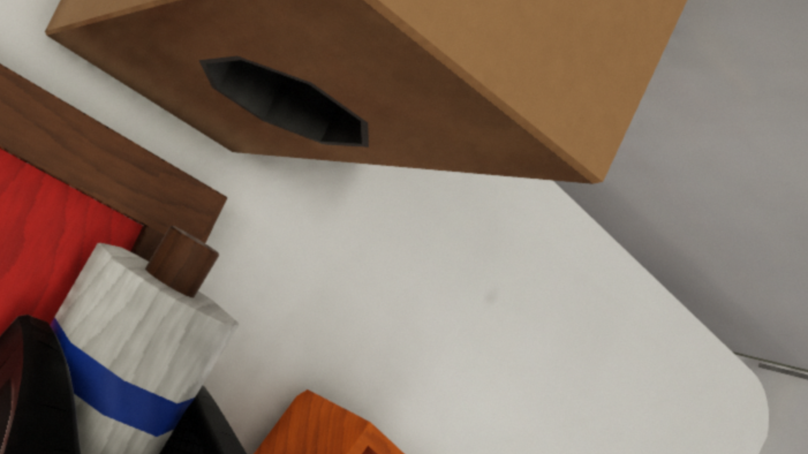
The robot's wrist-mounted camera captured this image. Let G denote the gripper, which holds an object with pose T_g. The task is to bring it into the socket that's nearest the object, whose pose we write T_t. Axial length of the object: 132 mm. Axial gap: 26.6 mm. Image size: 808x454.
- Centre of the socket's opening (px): (284, 103)
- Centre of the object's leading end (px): (195, 239)
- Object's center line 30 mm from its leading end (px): (100, 399)
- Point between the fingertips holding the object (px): (88, 389)
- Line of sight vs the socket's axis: 74 degrees
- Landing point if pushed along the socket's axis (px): (269, 89)
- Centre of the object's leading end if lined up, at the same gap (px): (212, 250)
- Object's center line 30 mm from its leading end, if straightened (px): (110, 412)

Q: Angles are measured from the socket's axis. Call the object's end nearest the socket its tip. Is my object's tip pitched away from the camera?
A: No.

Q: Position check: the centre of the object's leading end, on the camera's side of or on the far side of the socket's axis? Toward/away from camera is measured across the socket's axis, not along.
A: Camera's side

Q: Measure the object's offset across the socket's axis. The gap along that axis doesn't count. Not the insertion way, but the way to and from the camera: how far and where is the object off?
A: 3.7 mm too close to the camera
